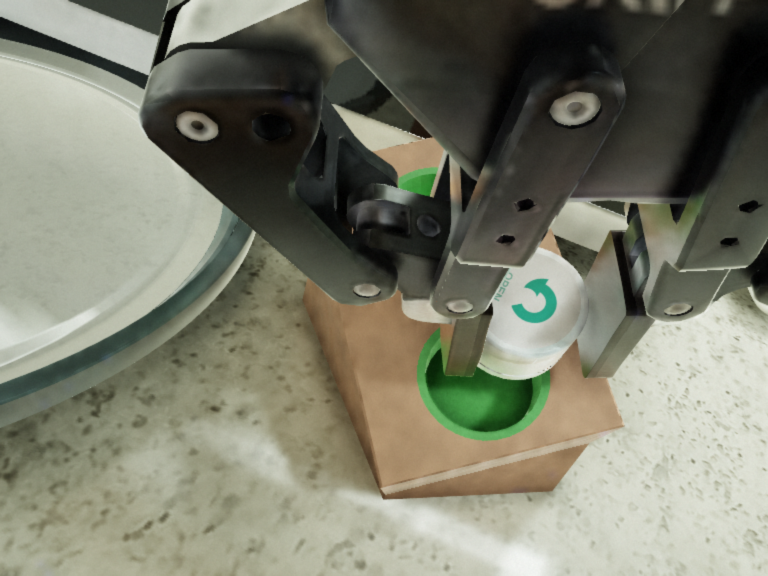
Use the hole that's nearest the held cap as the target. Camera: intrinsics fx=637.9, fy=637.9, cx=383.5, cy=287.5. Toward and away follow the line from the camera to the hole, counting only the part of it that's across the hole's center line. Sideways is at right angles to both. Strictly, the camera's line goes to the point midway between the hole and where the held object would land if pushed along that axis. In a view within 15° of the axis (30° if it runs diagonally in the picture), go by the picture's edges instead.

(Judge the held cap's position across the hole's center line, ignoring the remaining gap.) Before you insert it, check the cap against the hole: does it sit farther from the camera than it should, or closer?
Farther

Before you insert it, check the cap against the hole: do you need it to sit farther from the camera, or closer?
Closer

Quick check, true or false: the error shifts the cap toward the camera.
False

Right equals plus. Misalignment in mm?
1.2 mm

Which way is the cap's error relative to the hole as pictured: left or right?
Right

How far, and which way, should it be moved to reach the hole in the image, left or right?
1.2 mm left
